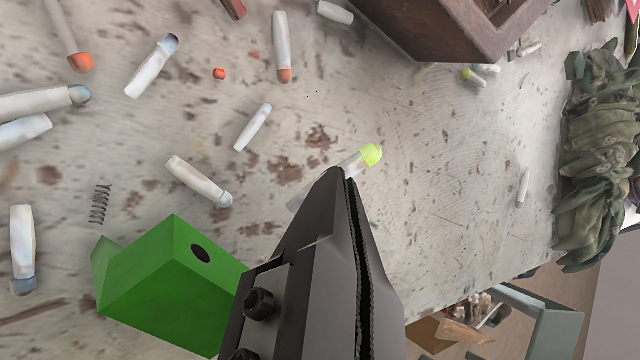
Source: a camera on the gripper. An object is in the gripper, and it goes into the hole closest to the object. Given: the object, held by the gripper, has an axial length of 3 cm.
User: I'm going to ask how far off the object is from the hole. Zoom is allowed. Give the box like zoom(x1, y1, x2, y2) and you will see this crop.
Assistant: zoom(190, 80, 420, 310)
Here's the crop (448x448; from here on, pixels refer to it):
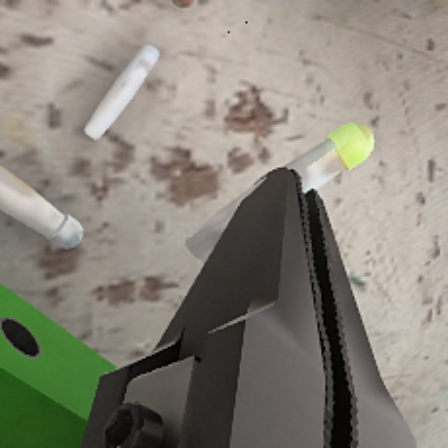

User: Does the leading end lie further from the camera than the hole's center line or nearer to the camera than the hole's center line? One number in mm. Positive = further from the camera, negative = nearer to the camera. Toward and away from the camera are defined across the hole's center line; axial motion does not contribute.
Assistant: 3

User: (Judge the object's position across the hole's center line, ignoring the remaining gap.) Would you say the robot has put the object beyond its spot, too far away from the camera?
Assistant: Yes

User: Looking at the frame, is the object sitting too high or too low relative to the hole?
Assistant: Too low

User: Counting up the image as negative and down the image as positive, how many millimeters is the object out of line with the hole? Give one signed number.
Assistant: +4 mm

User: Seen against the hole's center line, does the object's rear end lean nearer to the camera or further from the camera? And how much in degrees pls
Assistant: 1° nearer

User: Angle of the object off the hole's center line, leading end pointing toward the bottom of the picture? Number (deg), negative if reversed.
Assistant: -1
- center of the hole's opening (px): (20, 337)
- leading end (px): (192, 252)
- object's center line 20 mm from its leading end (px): (309, 171)
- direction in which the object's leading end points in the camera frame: [-0.82, 0.57, 0.10]
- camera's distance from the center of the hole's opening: 10.5 cm
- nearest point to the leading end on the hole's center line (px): (171, 229)
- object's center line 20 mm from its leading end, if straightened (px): (308, 170)
